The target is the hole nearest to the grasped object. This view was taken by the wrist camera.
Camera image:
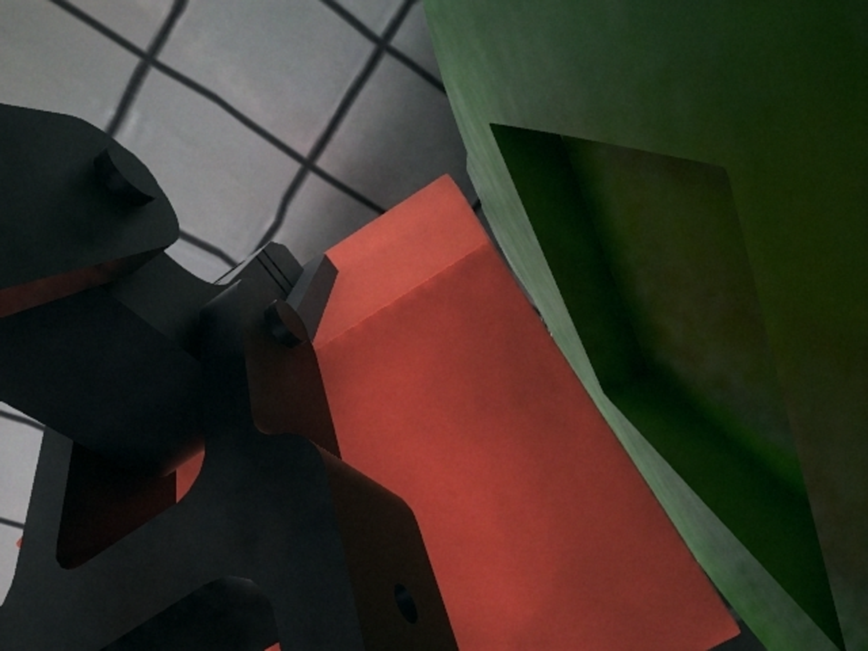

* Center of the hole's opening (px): [632, 337]
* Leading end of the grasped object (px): [564, 351]
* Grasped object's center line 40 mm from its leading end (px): [382, 461]
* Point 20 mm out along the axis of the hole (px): [526, 394]
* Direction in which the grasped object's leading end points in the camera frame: [0.83, -0.53, -0.17]
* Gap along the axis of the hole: 10 mm
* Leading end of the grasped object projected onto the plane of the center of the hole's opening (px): [614, 324]
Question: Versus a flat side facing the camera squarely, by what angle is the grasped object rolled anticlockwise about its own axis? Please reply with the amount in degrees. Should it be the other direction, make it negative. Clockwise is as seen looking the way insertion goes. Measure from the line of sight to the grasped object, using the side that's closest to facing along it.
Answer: -28
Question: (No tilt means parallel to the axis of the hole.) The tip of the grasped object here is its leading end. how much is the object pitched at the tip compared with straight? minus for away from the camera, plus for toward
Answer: +9°
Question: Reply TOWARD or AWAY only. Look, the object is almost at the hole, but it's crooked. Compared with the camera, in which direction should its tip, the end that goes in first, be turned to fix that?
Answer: AWAY
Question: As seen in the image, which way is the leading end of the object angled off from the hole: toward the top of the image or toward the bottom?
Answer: top
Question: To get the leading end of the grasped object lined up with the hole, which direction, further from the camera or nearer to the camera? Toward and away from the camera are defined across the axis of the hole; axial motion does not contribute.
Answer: Nearer
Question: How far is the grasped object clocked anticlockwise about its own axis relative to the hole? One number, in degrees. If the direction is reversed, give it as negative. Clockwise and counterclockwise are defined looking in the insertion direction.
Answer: +5
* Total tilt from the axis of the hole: 9°
